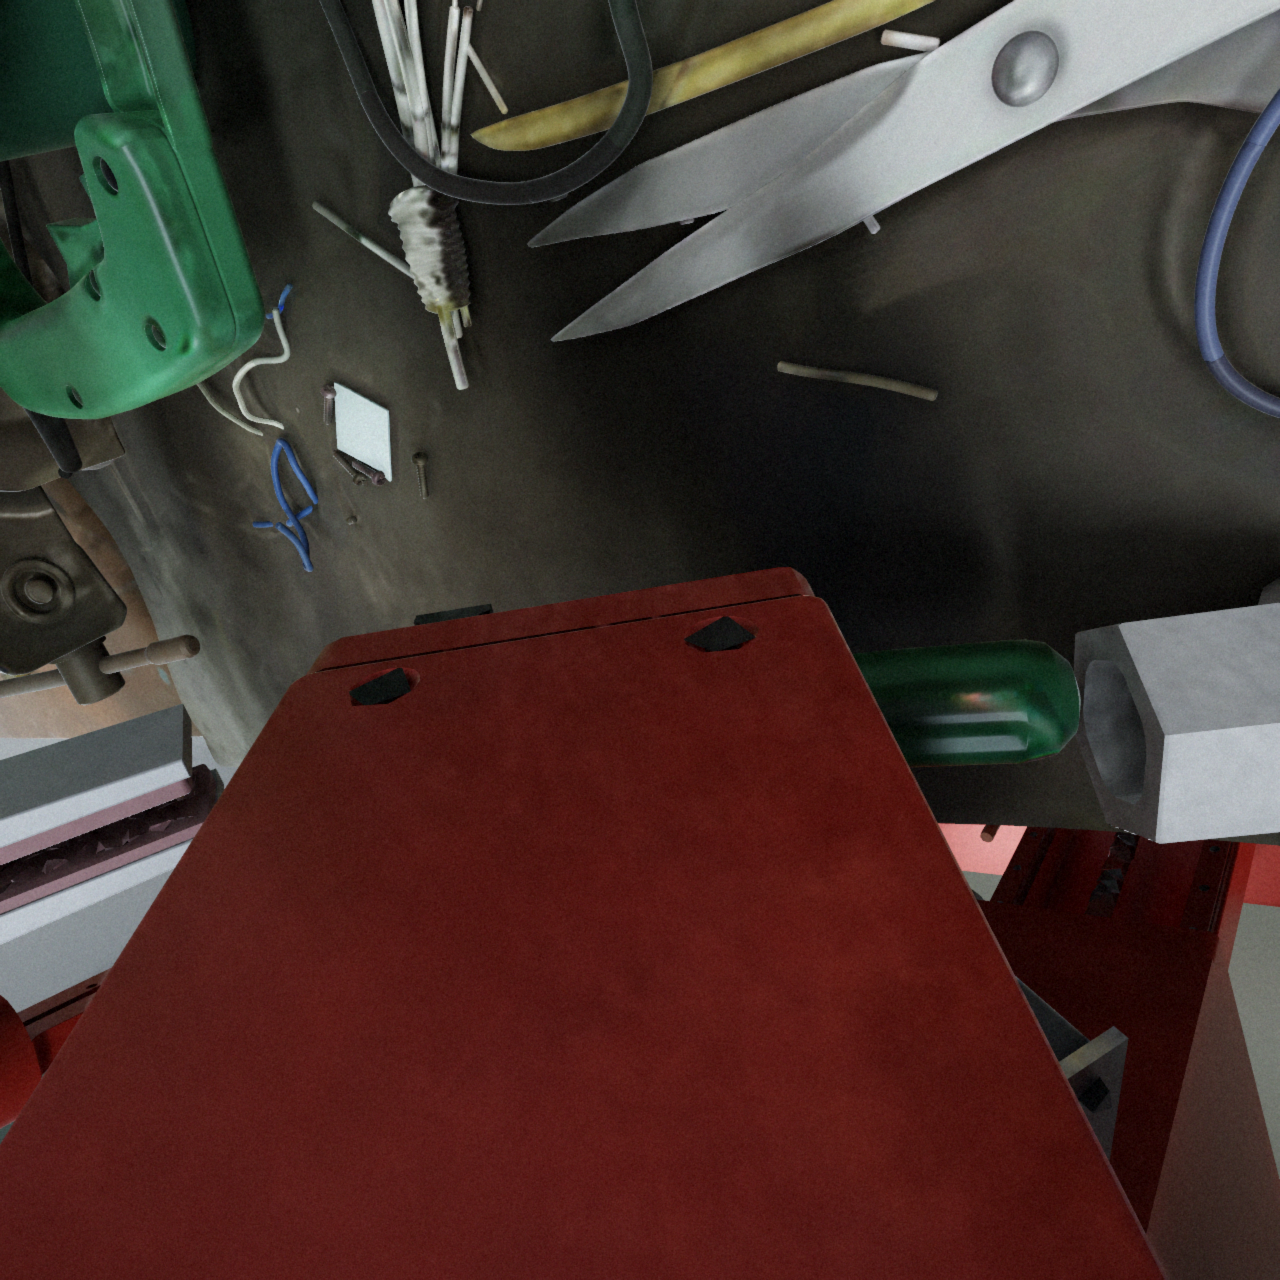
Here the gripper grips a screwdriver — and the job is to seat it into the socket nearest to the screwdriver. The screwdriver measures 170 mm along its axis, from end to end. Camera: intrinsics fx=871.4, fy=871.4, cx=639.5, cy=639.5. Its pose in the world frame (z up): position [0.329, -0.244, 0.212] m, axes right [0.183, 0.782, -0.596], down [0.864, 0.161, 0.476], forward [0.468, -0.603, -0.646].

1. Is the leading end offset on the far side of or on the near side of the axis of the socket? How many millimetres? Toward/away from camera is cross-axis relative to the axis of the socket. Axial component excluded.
Far side, 3.9 mm
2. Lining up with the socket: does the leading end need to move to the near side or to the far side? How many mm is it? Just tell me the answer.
Near side, 3.9 mm
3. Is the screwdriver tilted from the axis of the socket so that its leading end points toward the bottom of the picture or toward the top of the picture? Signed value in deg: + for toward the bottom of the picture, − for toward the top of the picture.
4
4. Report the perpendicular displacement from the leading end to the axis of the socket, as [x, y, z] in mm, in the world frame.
[3.7, 4.3, 6.3]
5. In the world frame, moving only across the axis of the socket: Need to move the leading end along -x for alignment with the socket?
No
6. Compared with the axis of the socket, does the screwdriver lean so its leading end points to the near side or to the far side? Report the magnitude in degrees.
Near side, 5°
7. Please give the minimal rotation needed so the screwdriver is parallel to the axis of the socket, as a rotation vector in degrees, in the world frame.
[-6, 0, 0]
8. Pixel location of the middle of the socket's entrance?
[1112, 730]
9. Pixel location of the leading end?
[1076, 697]
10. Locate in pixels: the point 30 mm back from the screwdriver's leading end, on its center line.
[927, 705]
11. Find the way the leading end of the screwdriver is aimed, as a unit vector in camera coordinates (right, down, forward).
[0.97, -0.08, -0.23]
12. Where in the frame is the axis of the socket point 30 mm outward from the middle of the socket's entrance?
[960, 747]
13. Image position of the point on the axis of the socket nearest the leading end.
[1090, 732]
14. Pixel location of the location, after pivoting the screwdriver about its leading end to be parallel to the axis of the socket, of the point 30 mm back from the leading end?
[930, 714]
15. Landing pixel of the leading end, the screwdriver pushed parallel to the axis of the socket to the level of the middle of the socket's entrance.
[1098, 694]
